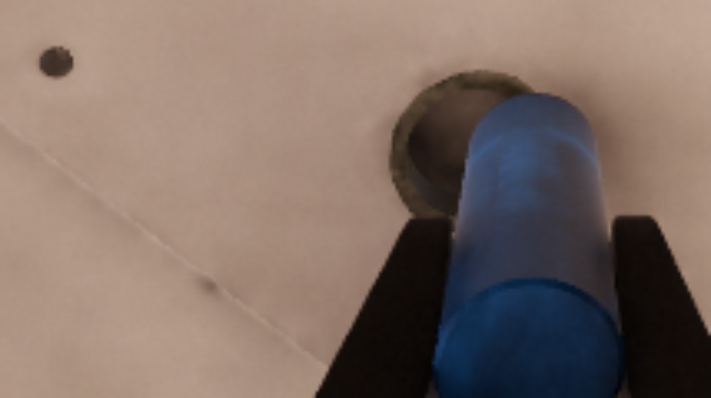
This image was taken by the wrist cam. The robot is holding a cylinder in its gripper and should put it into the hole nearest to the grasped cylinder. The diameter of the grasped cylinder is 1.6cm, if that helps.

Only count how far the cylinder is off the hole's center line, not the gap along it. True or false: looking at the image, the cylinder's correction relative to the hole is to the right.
False
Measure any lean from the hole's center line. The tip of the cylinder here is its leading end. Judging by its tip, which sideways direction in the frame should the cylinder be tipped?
Left
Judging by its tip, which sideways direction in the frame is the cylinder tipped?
Right
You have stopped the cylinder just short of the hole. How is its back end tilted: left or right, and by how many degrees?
Left, 5°
